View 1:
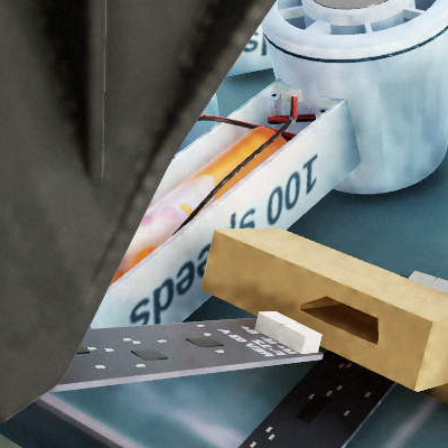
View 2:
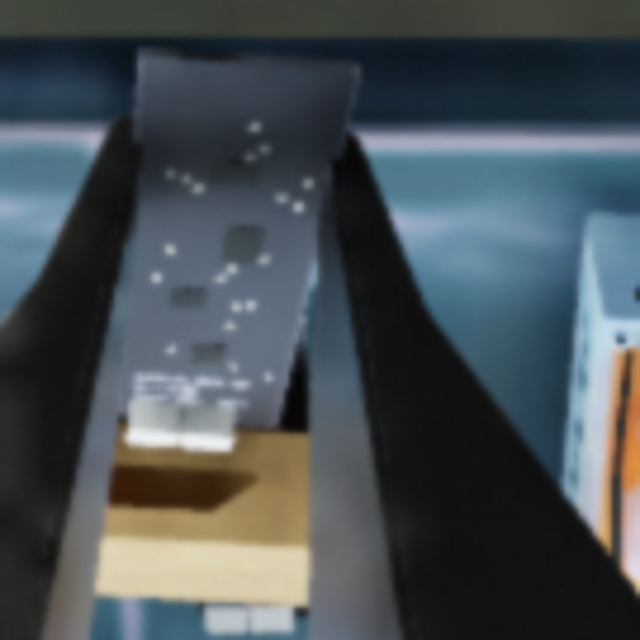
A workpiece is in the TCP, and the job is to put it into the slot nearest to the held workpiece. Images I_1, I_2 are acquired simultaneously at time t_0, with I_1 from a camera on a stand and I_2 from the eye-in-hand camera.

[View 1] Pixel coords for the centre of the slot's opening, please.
[340, 315]
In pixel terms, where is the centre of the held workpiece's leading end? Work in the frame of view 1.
[291, 329]
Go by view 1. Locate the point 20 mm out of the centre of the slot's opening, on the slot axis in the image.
[283, 323]
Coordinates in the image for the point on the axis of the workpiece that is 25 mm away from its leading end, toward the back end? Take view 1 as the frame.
[202, 336]
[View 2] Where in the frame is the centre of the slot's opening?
[178, 488]
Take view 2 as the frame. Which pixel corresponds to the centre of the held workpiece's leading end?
[196, 432]
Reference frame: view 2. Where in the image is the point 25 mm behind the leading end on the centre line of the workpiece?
[208, 360]
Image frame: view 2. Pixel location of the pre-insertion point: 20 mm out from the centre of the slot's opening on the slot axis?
[173, 434]
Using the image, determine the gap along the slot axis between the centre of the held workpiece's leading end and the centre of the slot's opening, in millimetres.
13.0
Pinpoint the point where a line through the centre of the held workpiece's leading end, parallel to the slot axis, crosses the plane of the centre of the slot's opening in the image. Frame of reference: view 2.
[199, 468]
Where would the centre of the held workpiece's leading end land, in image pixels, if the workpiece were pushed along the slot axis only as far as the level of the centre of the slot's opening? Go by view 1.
[327, 323]
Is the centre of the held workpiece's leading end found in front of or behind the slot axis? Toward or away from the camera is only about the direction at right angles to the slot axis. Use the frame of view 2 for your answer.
Behind
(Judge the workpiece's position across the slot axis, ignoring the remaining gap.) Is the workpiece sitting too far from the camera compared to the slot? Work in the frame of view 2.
Yes
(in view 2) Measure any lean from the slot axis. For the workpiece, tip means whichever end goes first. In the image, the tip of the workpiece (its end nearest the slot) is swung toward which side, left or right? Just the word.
left
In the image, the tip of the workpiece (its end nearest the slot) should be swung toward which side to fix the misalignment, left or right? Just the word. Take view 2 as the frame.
right
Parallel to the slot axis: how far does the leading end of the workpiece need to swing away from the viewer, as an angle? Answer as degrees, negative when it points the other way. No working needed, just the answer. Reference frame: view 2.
-1.4
